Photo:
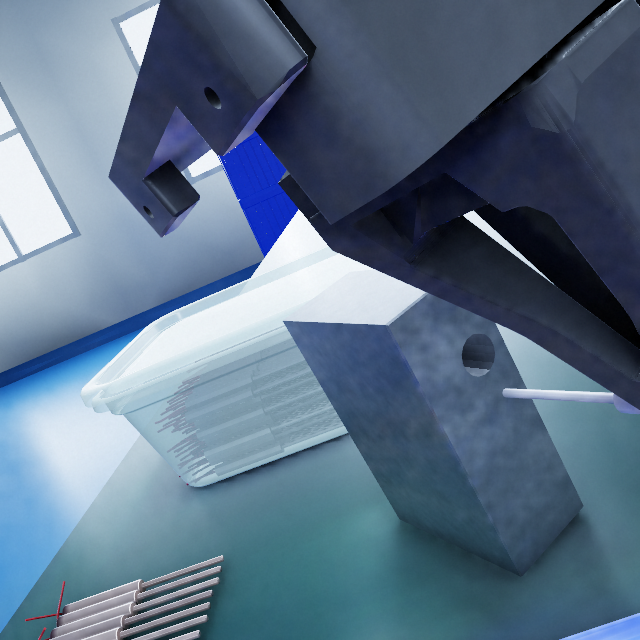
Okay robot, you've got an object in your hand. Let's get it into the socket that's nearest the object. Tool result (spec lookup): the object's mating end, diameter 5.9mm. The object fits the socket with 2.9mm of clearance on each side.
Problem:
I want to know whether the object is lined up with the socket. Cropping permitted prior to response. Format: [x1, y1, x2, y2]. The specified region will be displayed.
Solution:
[420, 310, 640, 530]
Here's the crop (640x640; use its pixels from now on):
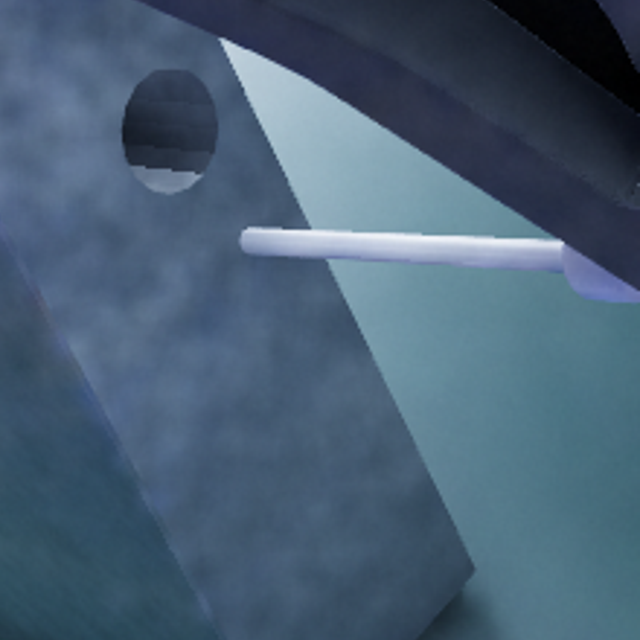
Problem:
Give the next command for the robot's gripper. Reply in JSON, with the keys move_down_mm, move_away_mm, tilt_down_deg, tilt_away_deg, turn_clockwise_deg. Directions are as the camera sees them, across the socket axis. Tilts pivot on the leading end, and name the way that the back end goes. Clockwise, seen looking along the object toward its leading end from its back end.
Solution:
{"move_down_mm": -9.2, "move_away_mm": -2.6, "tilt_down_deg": 4, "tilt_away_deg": 4, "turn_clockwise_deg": 0}
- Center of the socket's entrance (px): (170, 130)
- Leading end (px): (246, 240)
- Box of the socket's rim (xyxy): [121, 66, 218, 194]
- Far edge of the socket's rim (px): (218, 136)
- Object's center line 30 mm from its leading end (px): (517, 256)
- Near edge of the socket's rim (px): (121, 123)
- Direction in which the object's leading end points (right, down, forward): [-0.43, 0.06, 0.90]
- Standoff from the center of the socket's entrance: 0.0085 m
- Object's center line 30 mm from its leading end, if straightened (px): (533, 285)
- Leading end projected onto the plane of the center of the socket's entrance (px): (180, 230)
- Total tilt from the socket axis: 5°
